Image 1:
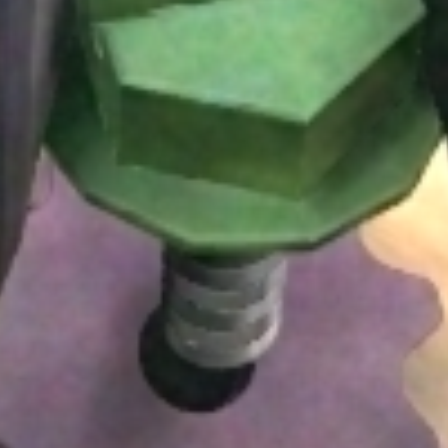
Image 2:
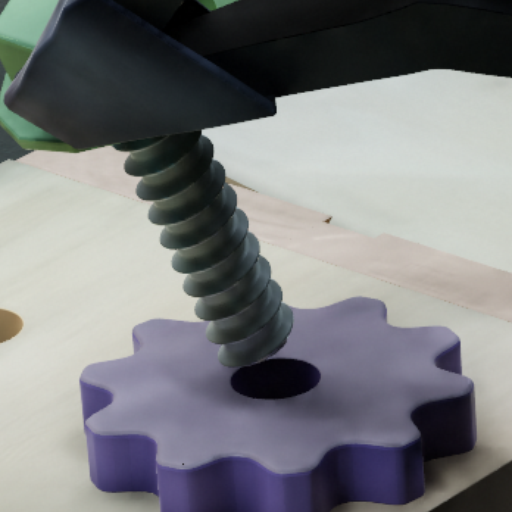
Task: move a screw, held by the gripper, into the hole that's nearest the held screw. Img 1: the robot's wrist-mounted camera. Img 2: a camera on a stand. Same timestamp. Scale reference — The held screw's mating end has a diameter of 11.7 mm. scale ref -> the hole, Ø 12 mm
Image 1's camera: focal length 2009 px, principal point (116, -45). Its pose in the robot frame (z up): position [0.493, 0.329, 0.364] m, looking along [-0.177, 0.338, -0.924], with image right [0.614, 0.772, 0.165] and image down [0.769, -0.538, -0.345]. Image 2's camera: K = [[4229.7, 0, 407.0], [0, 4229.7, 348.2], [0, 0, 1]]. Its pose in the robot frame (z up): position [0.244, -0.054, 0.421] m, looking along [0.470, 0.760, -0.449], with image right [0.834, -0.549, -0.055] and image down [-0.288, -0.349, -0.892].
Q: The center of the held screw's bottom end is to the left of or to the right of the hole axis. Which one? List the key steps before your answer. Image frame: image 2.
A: Leading end at (257, 348), hole at (275, 378)
Gap along the axis ≈ 4.0 mm
Pushed straight in, it lands at (259, 375)
Its miss has a component of 16.0 px left
Scale that way ≈ 7.5 px/mm
Offset = 16.0 / 7.5 = 2.1 mm
Answer: Left

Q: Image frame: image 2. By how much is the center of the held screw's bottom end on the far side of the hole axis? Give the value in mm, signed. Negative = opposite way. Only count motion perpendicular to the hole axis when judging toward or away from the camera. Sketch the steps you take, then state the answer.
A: Image 2: leading end at (257, 348), hole at (275, 378)
Image 1: leading end at (214, 322), hole at (197, 352)
Let g be the gap along the axis, d the offset away from image 2's camera, and s the offset to the right in image 2
s ≈ -2.1 mm
In image 2 it looks 4.1 mm out along the axis: 0.89 g + 0.45 d = 4.1
In image 1 it looks 3.1 mm out along the axis: 0.26 g + 0.84 d - 0.48 s = 3.1
Solving: g = 4.0 mm, d = 1.3 mm
Answer: +1.3

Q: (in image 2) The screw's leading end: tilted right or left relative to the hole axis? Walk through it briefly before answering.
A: Leading end at (257, 348)
30 mm back along its center line: (171, 170)
If it were straight, that would be at (240, 142)
The difference has a component of 71.5 px left
At about 7.73 px/mm, that's 71.5 / 7.73 = 9.2 mm
Its tail end leans asin(9.2 / 30) = 18° that way, so its leading end points right
Answer: Right

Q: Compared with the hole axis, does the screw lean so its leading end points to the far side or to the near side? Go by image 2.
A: Far side
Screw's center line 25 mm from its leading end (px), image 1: (224, 193)
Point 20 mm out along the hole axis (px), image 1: (242, 316)
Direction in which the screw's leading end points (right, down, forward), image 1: [0.01, 0.60, 0.80]
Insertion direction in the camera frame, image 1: [-0.16, 0.34, 0.92]
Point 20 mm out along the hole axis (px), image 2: (265, 242)
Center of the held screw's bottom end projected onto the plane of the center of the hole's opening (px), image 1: (206, 329)

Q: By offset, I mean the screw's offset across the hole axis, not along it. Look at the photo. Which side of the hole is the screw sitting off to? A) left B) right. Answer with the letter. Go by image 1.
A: B
